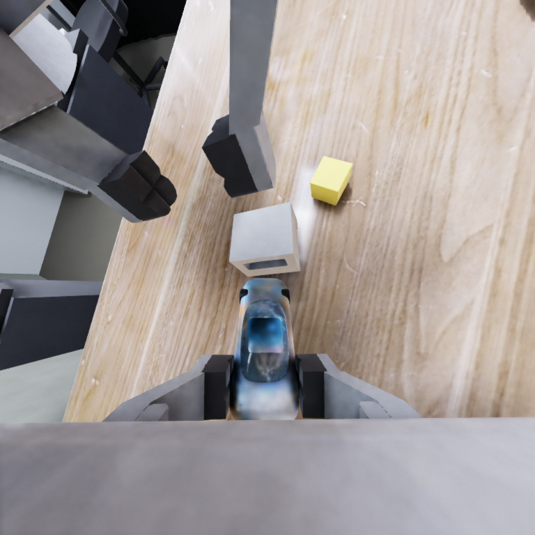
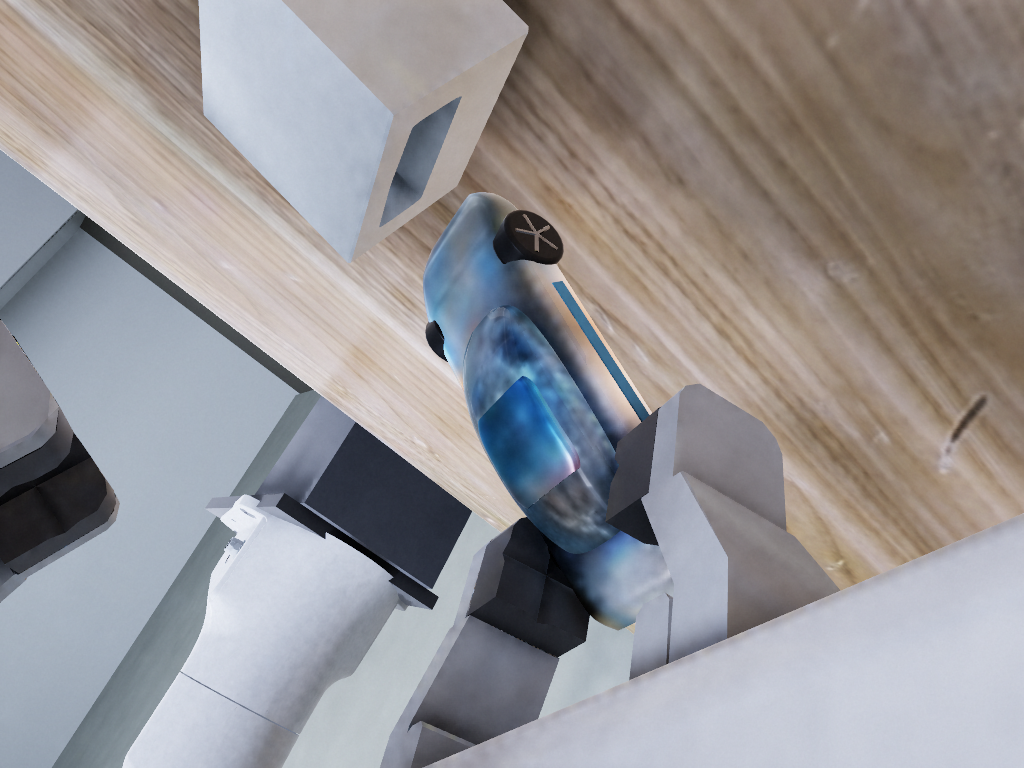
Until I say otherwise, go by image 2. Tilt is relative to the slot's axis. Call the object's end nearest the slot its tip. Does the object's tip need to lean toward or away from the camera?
It needs to lean toward the camera.
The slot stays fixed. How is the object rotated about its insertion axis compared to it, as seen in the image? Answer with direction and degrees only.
clockwise 18 degrees
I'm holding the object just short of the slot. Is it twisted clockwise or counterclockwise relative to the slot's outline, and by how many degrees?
Clockwise, 18 degrees.
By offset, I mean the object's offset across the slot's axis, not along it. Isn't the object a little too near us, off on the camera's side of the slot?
Yes
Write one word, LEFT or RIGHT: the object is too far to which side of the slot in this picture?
LEFT
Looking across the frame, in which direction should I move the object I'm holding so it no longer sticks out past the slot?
To the right.
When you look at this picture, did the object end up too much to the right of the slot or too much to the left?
left
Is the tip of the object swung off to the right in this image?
Yes.
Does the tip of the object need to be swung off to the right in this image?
No.
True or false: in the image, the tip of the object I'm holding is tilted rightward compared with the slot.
True
